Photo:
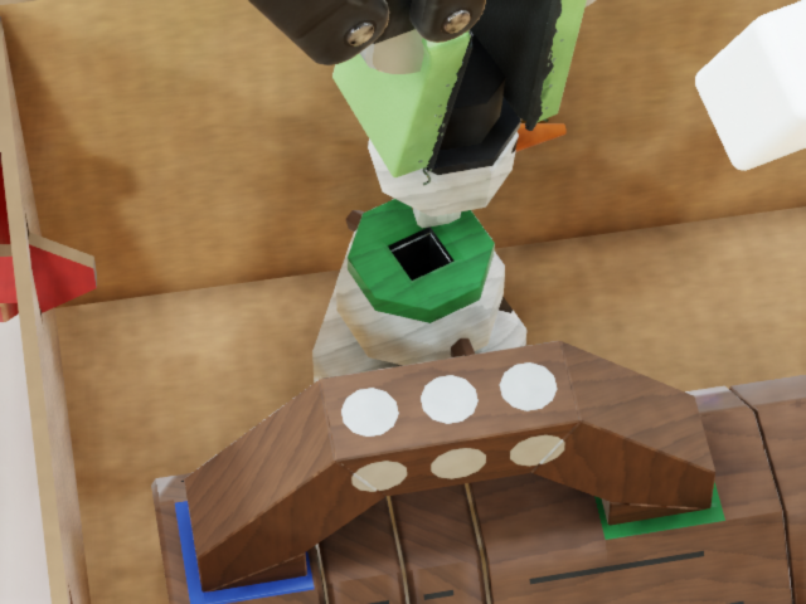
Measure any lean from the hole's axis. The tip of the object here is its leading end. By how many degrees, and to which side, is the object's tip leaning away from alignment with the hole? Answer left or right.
4 degrees, left

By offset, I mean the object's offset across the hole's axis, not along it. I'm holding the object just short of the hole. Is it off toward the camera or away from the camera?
It's off away from the camera.

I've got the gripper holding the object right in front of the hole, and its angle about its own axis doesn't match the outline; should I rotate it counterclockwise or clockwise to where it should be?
Rotate it 14° counterclockwise.

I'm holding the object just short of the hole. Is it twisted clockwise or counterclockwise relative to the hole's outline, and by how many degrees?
Clockwise, 14 degrees.

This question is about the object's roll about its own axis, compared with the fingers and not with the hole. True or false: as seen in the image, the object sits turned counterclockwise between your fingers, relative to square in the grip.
False

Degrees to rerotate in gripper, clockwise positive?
-14°

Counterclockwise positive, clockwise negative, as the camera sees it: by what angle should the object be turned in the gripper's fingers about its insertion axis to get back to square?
14°

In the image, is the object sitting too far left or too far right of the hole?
Right

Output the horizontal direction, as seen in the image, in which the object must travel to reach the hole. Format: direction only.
left

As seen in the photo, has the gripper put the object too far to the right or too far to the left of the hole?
It has put it too far to the right.
